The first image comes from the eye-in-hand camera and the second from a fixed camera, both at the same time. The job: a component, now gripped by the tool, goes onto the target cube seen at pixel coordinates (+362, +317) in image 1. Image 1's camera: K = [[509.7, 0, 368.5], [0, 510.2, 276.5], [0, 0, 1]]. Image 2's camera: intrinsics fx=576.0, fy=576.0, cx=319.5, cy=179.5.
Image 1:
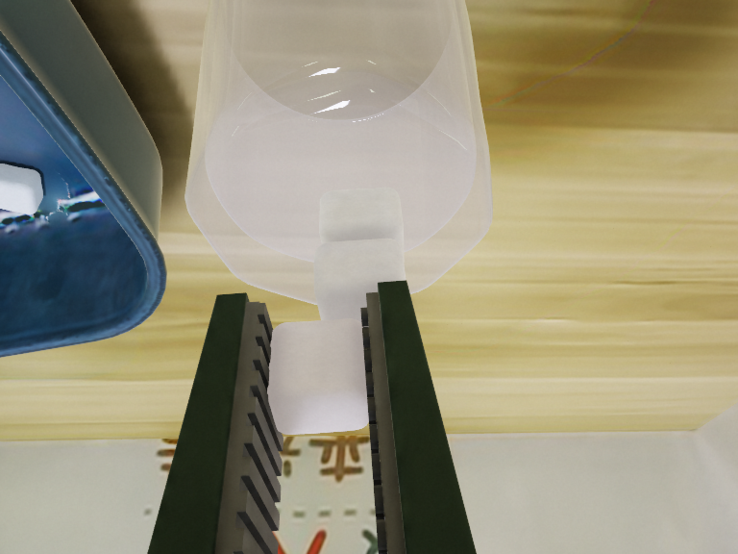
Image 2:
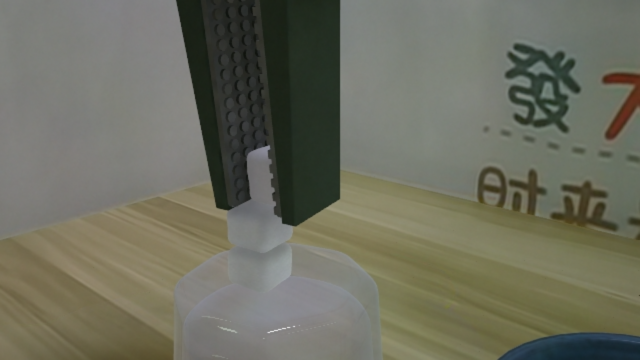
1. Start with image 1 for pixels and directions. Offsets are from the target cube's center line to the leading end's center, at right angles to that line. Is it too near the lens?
No
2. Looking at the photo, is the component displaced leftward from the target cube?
Yes
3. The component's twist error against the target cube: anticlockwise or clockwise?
The twist error is clockwise.
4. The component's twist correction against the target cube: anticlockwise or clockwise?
The twist correction is anticlockwise.
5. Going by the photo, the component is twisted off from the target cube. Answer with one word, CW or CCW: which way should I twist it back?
CCW
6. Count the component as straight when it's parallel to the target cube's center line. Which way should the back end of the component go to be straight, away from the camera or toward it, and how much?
Away from the camera, 3 degrees.
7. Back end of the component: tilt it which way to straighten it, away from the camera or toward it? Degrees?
Away from the camera, 3°
